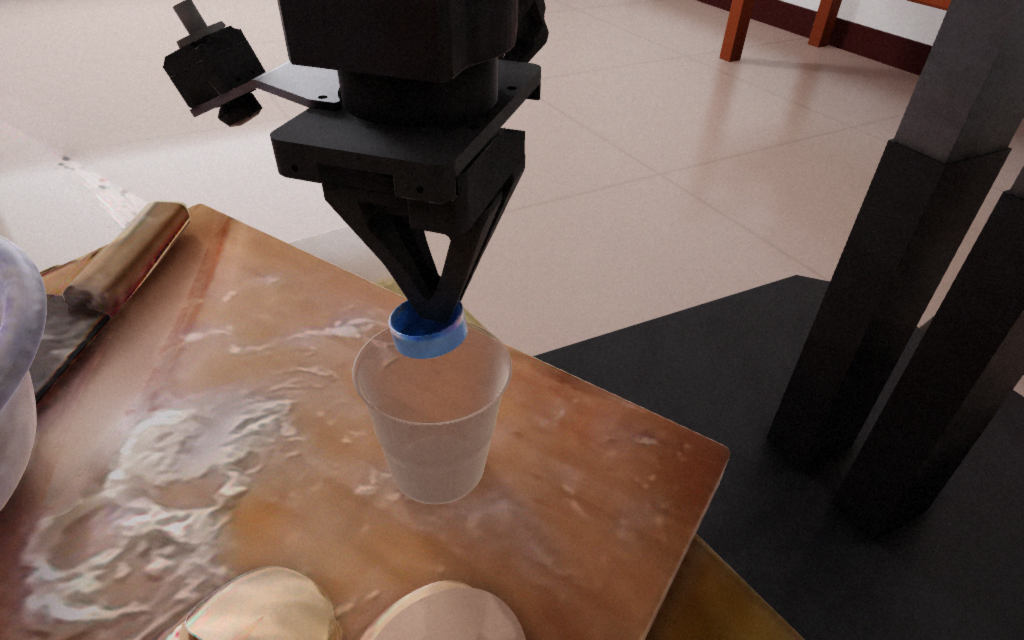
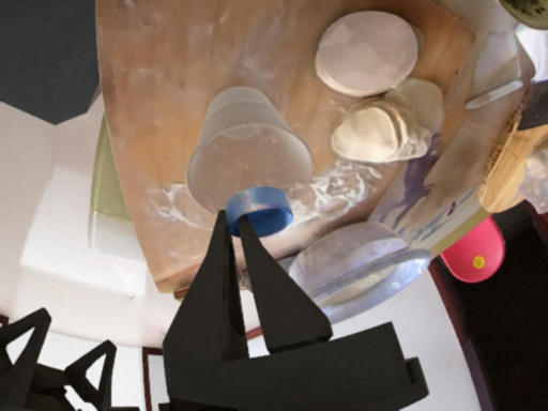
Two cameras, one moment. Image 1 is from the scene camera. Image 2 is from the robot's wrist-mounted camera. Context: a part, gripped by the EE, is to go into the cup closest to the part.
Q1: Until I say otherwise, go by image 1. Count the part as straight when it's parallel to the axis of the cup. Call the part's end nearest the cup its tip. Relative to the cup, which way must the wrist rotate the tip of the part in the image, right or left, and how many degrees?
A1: Left, 9.6 degrees

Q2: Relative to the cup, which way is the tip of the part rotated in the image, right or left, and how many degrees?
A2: Right, 9.6 degrees

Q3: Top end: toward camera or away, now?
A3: away

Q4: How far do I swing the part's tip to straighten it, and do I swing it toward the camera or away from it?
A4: 4.0°, away from the camera
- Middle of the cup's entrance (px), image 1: (433, 365)
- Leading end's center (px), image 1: (431, 336)
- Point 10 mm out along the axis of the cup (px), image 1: (432, 349)
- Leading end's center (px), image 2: (256, 203)
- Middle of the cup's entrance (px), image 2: (251, 180)
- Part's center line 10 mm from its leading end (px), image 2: (260, 220)
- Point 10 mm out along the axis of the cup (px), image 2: (253, 192)
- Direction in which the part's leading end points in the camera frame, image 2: [-0.20, -0.86, 0.47]
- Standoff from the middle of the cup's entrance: 17.9 mm
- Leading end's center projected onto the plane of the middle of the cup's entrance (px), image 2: (252, 179)
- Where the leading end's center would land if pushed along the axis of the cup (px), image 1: (433, 366)

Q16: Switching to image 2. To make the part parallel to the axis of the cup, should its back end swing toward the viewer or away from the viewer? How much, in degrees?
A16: Toward, 10.4°

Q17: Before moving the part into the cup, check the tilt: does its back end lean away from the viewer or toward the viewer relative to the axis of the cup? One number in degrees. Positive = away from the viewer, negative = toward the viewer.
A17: +10.4

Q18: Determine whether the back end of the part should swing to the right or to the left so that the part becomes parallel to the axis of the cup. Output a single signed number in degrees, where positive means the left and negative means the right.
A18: +0.3
